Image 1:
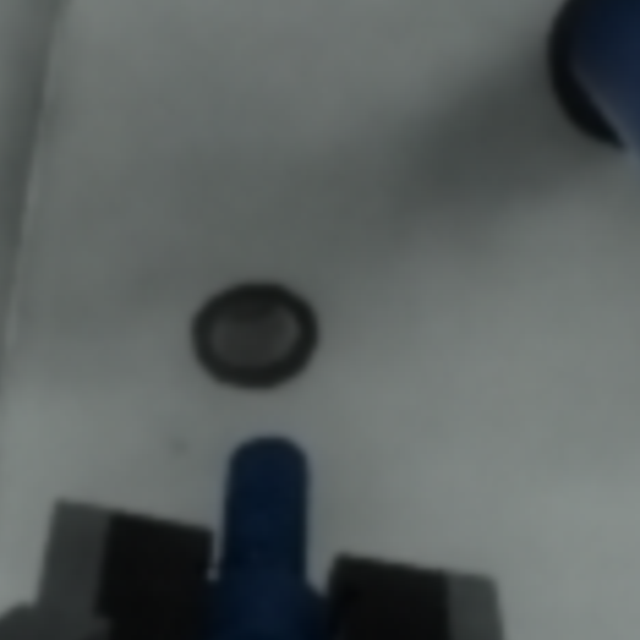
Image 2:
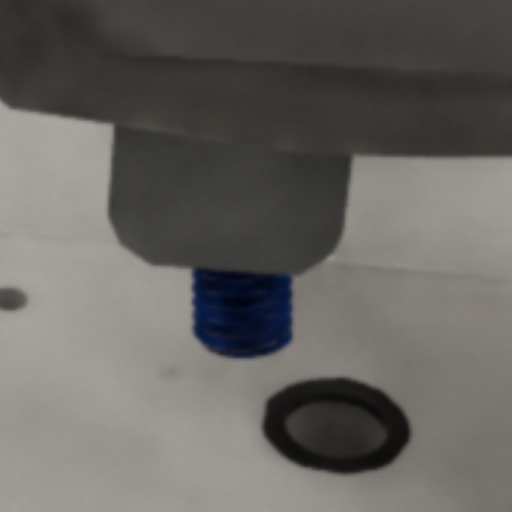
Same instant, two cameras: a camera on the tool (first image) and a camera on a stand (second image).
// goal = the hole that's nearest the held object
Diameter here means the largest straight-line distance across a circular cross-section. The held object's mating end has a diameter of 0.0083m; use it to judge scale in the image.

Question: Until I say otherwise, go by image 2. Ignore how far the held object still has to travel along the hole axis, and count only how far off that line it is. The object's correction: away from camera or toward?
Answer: Away from the camera.

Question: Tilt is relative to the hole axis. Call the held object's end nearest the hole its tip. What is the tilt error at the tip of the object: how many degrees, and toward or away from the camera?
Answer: 7° toward the camera

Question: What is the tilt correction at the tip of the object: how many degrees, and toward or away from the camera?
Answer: 7° away from the camera

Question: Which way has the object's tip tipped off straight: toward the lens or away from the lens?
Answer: Toward the lens, by 7°.

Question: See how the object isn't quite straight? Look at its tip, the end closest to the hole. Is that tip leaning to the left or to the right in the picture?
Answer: Right

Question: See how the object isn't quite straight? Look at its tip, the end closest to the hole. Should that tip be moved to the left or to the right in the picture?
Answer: Left

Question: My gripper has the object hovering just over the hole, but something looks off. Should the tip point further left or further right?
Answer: Further left.

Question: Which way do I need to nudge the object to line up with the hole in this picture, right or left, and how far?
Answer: Right, 8.8 mm
